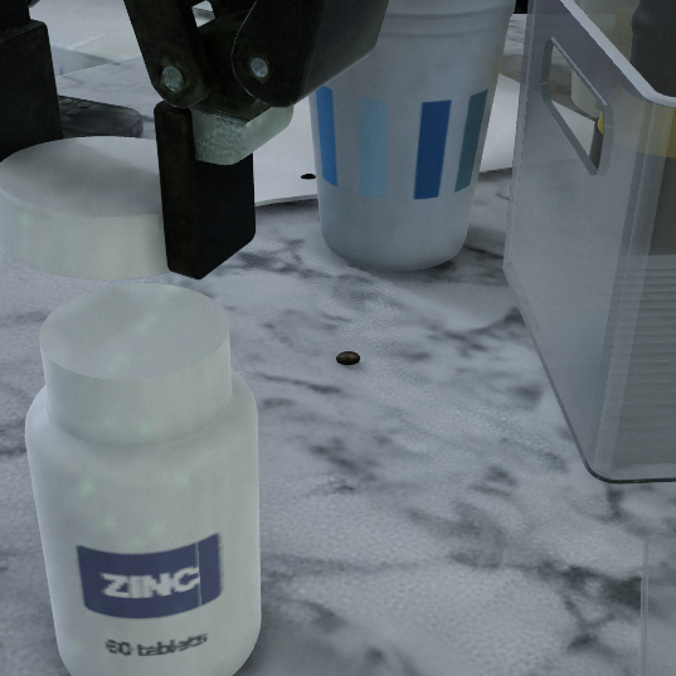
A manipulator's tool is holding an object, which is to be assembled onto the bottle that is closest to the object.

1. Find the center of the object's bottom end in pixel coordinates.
[111, 231]
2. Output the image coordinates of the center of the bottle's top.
[135, 327]
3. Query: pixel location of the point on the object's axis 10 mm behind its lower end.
[110, 188]
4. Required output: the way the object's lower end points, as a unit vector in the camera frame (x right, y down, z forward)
[-0.09, 0.88, 0.46]
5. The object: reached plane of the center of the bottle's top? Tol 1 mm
no
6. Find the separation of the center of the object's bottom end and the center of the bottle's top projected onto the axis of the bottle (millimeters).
20.3 mm
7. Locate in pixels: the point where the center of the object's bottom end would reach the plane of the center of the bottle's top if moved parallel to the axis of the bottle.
[119, 312]
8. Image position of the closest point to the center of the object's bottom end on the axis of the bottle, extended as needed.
[128, 245]
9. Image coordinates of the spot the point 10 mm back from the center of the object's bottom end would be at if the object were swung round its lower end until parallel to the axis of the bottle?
[107, 189]
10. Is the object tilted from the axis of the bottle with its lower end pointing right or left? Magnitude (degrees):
left, 3.3°
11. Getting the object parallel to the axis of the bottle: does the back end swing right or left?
left
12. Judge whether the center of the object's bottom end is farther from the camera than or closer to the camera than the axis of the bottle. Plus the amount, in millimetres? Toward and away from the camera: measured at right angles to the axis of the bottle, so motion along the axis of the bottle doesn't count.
farther, 6.8 mm
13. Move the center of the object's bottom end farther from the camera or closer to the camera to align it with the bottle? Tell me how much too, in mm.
closer, 6.8 mm
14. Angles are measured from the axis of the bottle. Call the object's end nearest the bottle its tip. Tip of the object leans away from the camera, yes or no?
No
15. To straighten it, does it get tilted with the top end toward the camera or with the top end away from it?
Top toward
